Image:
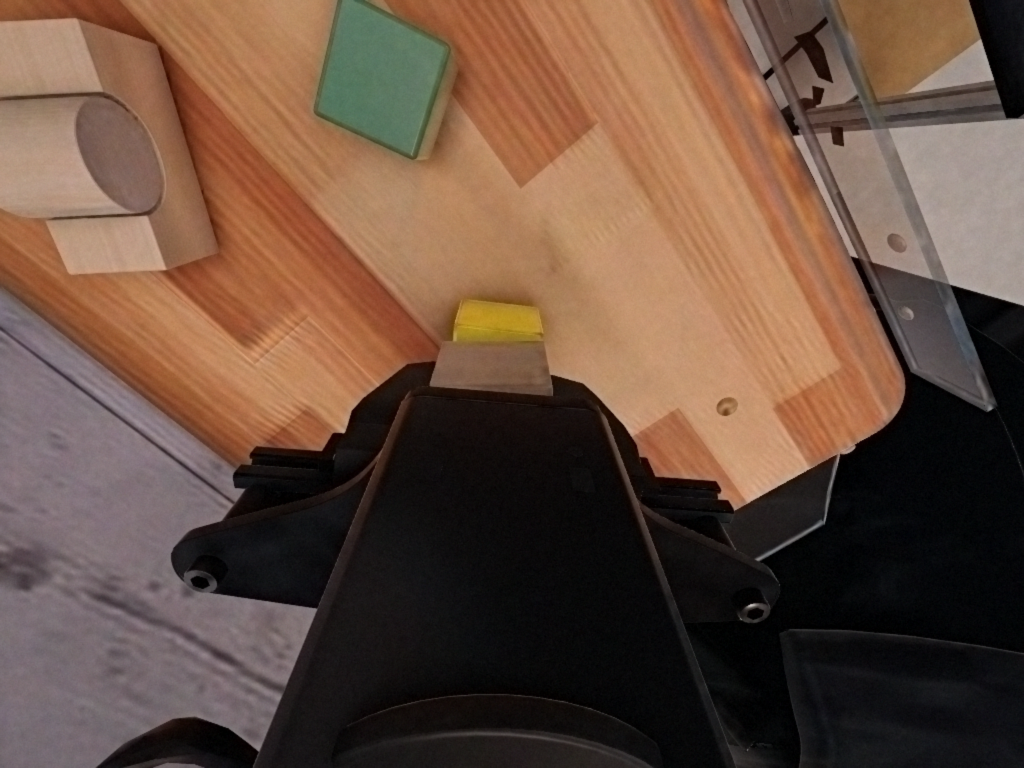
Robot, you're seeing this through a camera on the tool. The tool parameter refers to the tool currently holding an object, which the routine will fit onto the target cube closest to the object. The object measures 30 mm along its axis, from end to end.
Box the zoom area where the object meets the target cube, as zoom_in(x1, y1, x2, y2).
zoom_in(410, 280, 570, 440)
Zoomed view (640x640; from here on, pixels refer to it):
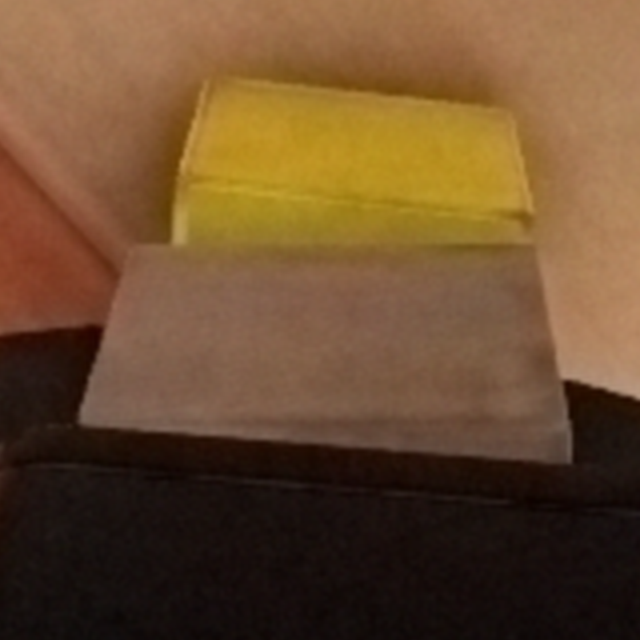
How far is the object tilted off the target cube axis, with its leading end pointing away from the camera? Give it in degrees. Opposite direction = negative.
-1
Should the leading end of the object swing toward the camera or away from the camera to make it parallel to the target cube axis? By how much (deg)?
Away, 1°
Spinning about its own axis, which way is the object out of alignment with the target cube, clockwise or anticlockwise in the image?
It's out anticlockwise.
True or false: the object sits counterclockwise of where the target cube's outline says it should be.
True.
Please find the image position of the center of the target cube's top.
(339, 358)
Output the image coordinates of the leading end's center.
(337, 415)
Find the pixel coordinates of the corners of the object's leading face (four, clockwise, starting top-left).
(130, 240), (536, 238), (525, 575), (155, 578)
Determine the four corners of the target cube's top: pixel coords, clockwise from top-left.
(173, 173), (539, 214), (489, 526), (151, 493)
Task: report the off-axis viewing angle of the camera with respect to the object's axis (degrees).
27°
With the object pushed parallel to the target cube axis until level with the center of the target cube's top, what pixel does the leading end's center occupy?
(339, 354)
